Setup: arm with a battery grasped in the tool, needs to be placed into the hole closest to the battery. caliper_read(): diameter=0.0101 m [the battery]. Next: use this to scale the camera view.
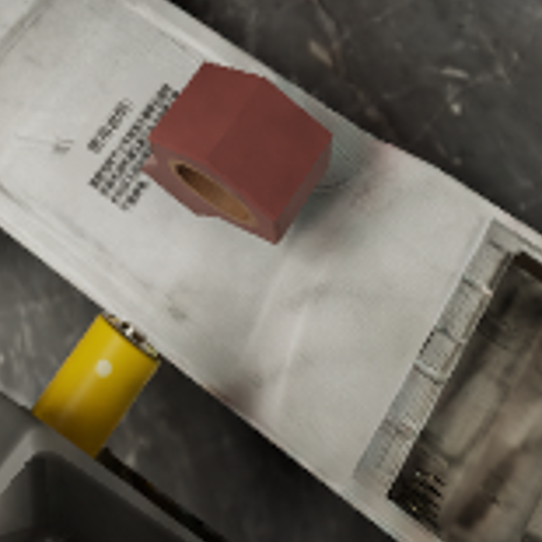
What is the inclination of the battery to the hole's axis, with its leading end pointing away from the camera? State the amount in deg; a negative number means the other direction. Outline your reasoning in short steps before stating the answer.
If it were straight, the battery would be seen about 89° from end-on
It's seen about 97° from end-on
Its tail end leans 97 - 89 = 8° away from the camera, so its leading end points toward the camera
Answer: -8
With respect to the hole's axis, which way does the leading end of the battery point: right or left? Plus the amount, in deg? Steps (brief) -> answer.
Leading end at (137, 327)
10 mm back along its center line: (91, 393)
If it were straight, that would be at (90, 395)
The difference has a component of 1.0 px left
At about 7.92 px/mm, that's 1.0 / 7.92 = 0.1 mm
Its tail end leans asin(0.1 / 10) = 1° that way, so its leading end points right
Answer: right, 1 degree
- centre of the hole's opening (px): (211, 193)
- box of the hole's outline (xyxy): [175, 164, 250, 221]
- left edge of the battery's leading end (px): (107, 303)
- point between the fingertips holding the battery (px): (32, 486)
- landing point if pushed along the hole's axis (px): (227, 196)
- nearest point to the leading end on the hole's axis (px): (124, 319)
